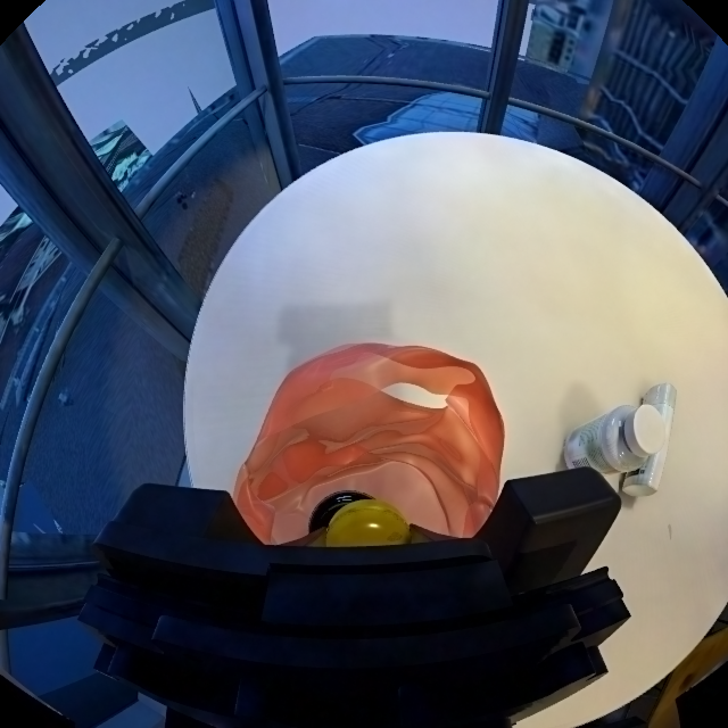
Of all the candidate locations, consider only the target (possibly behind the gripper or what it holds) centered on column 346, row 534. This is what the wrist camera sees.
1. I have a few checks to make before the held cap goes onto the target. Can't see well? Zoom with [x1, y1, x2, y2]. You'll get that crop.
[300, 450, 480, 630]
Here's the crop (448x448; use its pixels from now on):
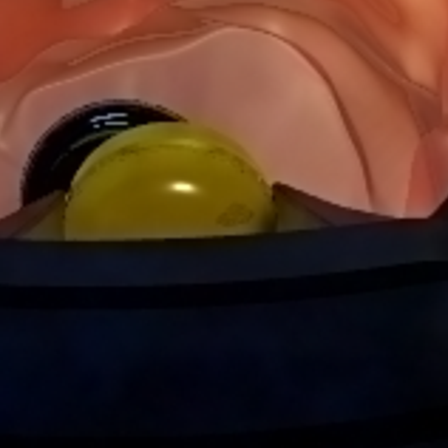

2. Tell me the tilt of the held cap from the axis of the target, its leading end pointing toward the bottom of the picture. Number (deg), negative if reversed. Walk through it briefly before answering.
Leading end at (170, 215)
10 mm back along its center line: (170, 238)
If it were straight, that would be at (169, 220)
The difference has a component of 17.9 px toward the bottom of the picture
At about 5.24 px/mm, that's 17.9 / 5.24 = 3.4 mm
Its back end leans asin(3.4 / 10) = 20° that way, so its leading end points toward the top of the picture
Answer: -20

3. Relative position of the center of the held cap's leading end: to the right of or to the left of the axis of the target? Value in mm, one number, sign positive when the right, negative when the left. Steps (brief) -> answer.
Leading end at (170, 215), target at (115, 209)
Gap along the axis ≈ 13.2 mm
Pushed straight on, it lands at (170, 209)
Its miss has a component of 55.2 px to the right
Scale that way ≈ 4.82 px/mm
Offset = 55.2 / 4.82 = 11.5 mm
Answer: 11.5
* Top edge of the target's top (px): (115, 136)
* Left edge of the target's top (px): (39, 206)
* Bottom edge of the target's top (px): (115, 281)
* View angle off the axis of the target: 7°
